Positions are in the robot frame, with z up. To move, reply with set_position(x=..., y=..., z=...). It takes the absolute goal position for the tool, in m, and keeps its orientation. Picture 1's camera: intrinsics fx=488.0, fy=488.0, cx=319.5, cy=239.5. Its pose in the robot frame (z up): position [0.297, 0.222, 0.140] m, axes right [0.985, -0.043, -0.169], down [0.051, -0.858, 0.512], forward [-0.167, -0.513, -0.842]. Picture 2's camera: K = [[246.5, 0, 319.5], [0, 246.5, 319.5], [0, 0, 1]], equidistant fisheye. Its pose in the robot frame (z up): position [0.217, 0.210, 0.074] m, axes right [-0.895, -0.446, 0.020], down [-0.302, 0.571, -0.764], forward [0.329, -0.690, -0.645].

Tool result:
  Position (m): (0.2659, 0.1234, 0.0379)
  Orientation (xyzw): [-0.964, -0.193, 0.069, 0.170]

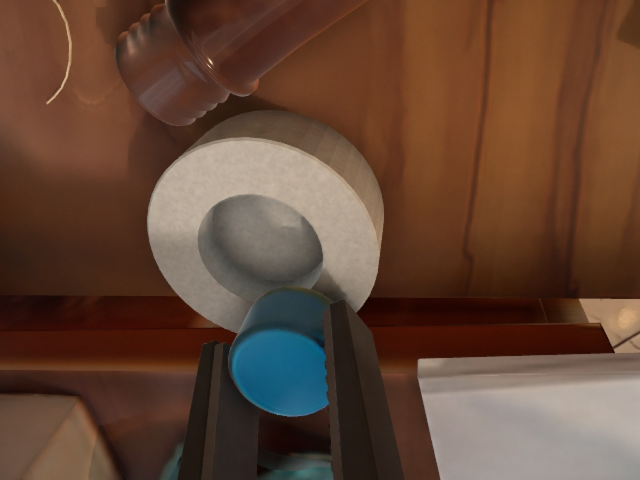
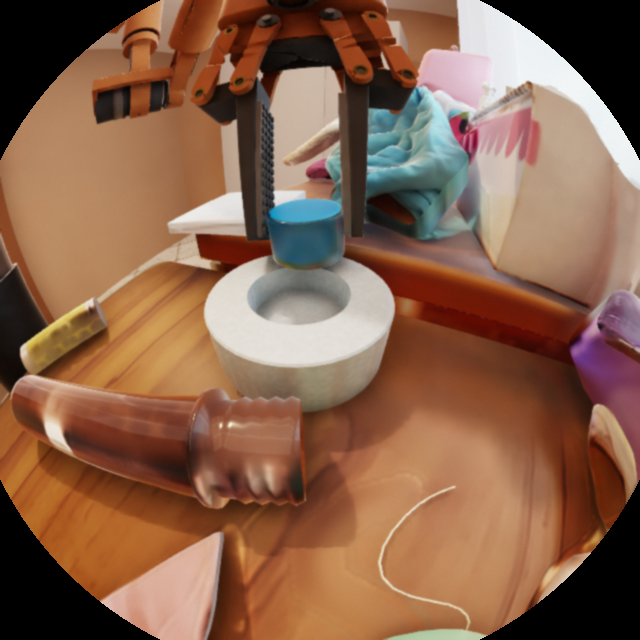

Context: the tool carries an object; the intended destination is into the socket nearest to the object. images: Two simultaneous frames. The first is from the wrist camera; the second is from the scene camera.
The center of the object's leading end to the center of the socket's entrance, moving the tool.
set_position(x=0.2557, y=0.1496, z=0.0350)
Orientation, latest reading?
[-0.964, -0.193, 0.069, 0.170]
